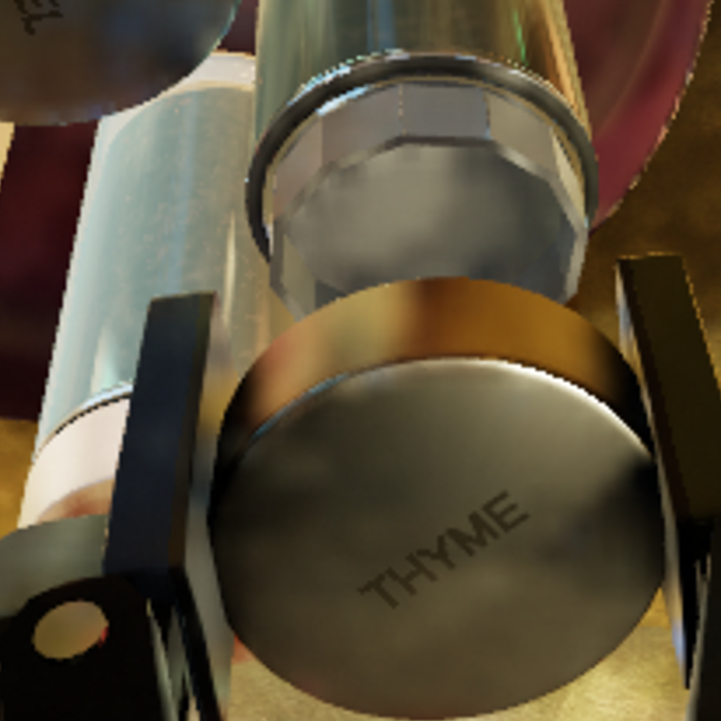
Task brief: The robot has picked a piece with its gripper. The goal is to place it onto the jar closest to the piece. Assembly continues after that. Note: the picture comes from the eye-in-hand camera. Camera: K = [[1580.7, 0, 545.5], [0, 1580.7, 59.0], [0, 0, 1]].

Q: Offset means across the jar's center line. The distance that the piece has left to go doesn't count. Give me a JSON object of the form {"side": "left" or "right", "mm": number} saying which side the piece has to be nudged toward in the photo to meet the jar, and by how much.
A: {"side": "right", "mm": 0.6}

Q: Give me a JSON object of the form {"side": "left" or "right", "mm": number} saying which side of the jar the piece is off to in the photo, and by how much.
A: {"side": "left", "mm": 0.6}

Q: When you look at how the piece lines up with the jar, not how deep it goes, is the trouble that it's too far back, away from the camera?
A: No

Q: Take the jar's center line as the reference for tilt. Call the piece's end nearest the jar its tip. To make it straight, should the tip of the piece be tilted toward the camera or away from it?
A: The tip should be tilted 11° toward the camera.

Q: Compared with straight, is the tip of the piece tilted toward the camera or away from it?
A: The tip is tilted 11° away from the camera.
